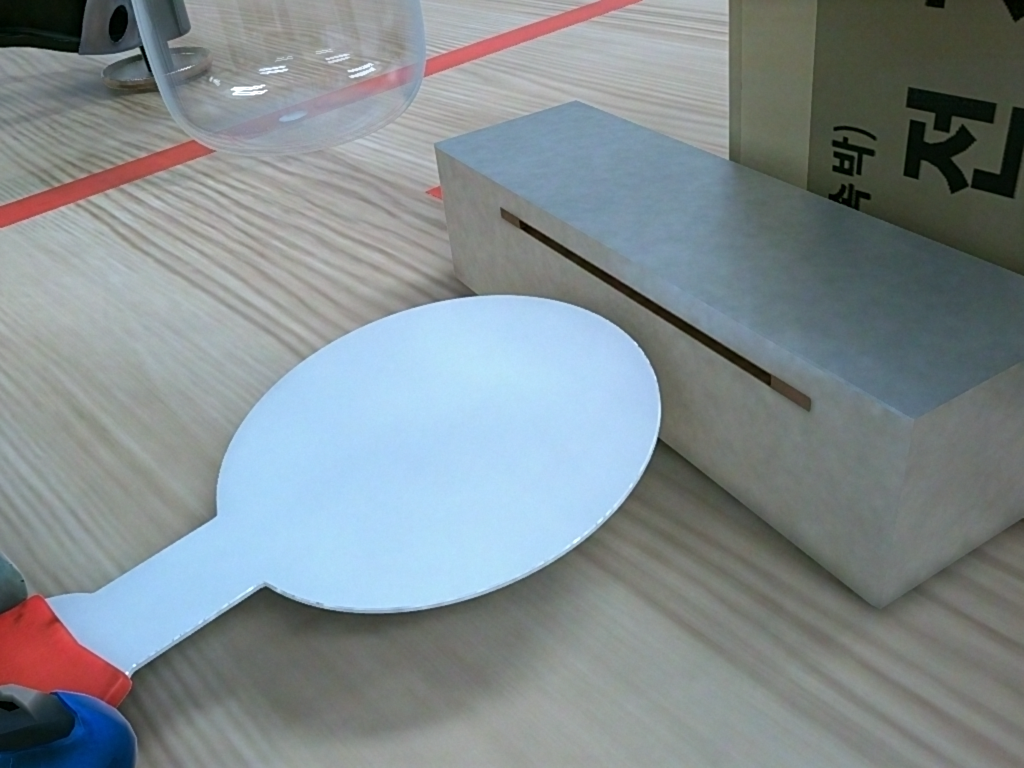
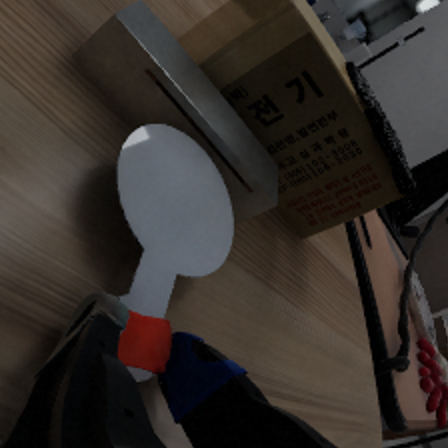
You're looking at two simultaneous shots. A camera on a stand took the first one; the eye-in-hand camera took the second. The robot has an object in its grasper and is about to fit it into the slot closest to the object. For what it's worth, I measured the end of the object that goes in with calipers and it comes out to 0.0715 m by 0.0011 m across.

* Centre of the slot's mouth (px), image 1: (624, 289)
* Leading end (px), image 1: (602, 319)
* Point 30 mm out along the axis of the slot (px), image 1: (475, 348)
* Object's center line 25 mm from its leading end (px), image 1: (488, 391)
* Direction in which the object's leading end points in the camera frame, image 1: [0.79, -0.50, 0.36]
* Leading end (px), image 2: (199, 146)
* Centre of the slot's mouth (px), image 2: (202, 134)
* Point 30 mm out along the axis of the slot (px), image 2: (190, 166)
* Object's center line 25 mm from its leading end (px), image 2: (187, 180)
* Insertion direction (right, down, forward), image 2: [0.17, -0.54, 0.82]
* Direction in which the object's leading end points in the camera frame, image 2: [0.20, -0.66, 0.73]
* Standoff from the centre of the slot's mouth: 6.4 mm
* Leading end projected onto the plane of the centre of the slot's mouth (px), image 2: (201, 139)
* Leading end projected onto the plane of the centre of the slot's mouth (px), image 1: (632, 306)
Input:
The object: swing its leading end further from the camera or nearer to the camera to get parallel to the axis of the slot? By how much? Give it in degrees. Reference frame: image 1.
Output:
0.5° nearer
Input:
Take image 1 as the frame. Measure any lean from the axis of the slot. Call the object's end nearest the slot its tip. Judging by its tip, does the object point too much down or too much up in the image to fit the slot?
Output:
up
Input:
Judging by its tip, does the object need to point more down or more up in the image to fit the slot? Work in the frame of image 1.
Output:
down
